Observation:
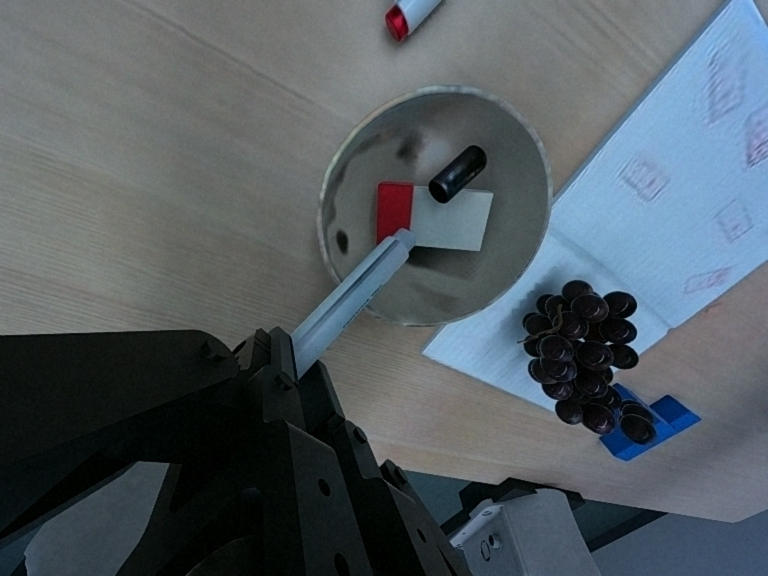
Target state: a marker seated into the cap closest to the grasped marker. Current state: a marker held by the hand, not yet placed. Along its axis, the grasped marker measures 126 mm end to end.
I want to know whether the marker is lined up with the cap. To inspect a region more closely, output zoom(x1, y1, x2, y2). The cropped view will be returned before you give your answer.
zoom(360, 160, 500, 300)
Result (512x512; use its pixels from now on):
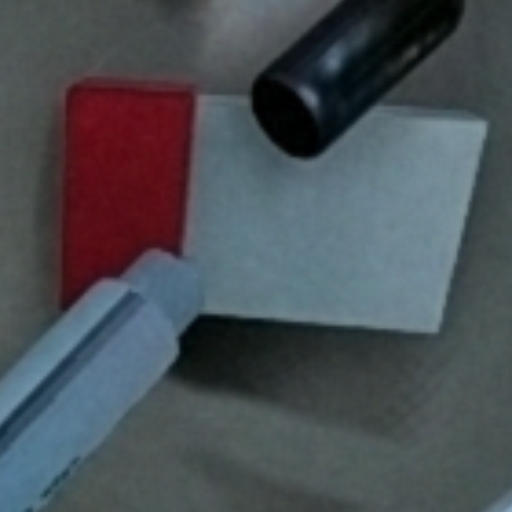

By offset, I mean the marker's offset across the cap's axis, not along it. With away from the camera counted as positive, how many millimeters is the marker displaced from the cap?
-2 mm

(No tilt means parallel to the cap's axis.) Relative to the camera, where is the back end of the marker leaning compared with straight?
Toward the camera

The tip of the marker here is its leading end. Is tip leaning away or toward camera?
away

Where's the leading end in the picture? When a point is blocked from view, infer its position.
(194, 259)

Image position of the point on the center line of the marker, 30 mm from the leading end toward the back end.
(58, 404)

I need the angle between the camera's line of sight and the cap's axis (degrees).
60 degrees

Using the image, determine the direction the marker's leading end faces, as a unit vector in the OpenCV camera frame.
[0.63, -0.71, 0.32]

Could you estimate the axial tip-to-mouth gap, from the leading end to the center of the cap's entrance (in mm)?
25 mm

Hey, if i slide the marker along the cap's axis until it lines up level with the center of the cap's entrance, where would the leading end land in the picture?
(316, 146)
